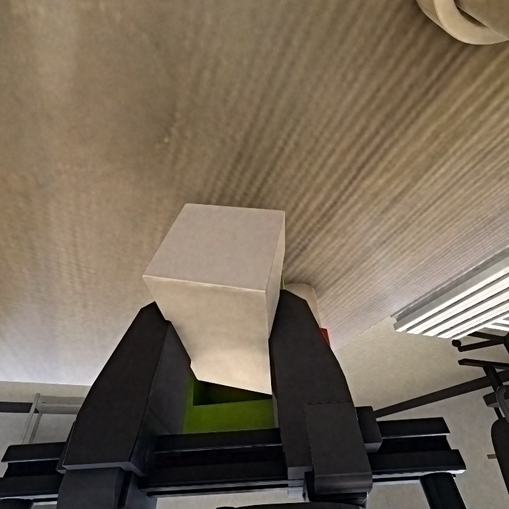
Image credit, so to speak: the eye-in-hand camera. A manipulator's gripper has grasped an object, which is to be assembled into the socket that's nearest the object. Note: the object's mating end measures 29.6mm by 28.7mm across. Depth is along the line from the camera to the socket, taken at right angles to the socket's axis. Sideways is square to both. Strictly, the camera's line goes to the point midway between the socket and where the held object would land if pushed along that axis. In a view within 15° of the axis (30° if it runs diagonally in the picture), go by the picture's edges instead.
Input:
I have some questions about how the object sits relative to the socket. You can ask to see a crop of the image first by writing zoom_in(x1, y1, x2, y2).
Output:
zoom_in(110, 160, 360, 410)
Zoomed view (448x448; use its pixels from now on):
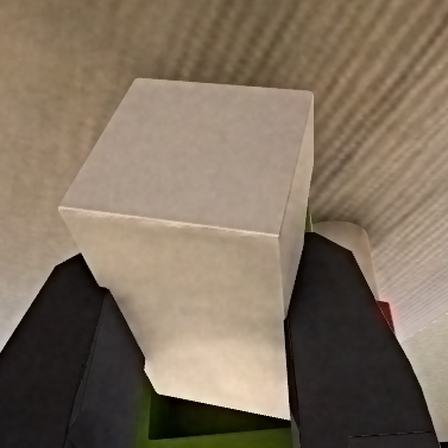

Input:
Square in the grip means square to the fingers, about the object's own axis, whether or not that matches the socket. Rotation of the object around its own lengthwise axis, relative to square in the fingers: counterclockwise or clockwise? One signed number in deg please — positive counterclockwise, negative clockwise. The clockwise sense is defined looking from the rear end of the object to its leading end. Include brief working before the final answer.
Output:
Across its leading end, its midline runs from [177, 334] to [304, 356]
Square in the fingers, that would run from [174, 349] to [305, 340]
So it's rolled about 15° clockwise
Final answer: -15

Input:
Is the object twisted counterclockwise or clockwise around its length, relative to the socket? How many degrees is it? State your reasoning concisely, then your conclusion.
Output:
Across its leading end, its midline runs from [177, 334] to [304, 356]
Matched to the socket, that would run from [174, 349] to [305, 340]
So it's rolled about 15° clockwise
Final answer: Clockwise, 15°

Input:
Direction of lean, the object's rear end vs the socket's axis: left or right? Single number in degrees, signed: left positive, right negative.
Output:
-7

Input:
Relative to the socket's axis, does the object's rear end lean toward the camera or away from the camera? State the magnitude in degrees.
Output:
Away, 3°

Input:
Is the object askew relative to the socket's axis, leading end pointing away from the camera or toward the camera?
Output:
Toward
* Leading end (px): [239, 345]
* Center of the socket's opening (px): [221, 359]
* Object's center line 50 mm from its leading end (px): [208, 201]
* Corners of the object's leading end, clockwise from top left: [195, 281], [314, 299], [293, 423], [156, 395]
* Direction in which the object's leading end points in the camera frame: [0.07, 0.69, 0.72]
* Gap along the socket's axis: 4.4 mm
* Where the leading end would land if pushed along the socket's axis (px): [243, 351]
